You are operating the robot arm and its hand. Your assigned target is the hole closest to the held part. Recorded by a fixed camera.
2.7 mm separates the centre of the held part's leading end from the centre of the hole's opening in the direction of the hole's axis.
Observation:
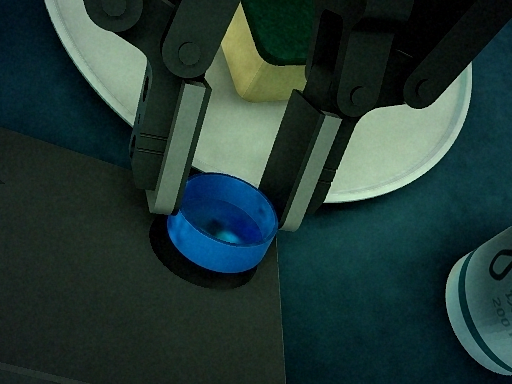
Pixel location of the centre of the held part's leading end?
[217, 233]

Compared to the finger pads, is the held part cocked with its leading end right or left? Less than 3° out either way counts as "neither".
neither

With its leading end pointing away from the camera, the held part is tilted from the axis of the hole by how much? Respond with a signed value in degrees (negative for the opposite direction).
5

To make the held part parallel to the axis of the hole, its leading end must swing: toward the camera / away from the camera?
toward

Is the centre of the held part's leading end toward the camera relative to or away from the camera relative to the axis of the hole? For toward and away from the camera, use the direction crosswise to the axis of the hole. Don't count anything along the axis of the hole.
away

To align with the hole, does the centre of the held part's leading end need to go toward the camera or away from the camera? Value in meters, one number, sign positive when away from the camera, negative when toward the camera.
-0.0043

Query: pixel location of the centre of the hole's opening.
[205, 246]

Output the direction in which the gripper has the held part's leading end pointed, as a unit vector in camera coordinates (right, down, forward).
[-0.35, 0.73, 0.59]

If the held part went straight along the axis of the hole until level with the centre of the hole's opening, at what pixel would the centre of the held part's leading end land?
[213, 240]

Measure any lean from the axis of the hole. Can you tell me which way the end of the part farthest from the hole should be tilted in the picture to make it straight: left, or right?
Right
